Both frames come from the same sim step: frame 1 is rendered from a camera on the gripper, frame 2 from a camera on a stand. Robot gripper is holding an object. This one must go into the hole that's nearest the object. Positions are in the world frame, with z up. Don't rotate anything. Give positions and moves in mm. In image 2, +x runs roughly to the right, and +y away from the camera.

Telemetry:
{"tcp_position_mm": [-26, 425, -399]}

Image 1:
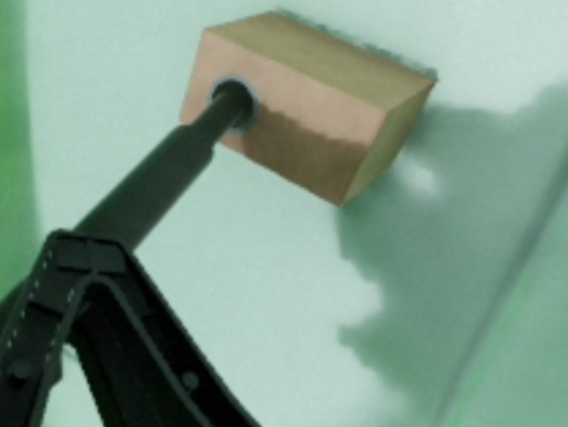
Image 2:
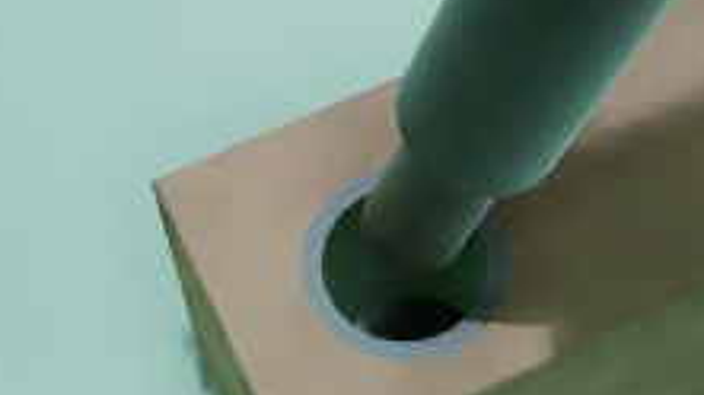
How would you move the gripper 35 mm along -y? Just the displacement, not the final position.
[0, -35, 0]
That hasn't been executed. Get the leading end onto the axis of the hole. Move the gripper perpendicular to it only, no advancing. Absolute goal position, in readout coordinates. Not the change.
[-27, 424, -399]
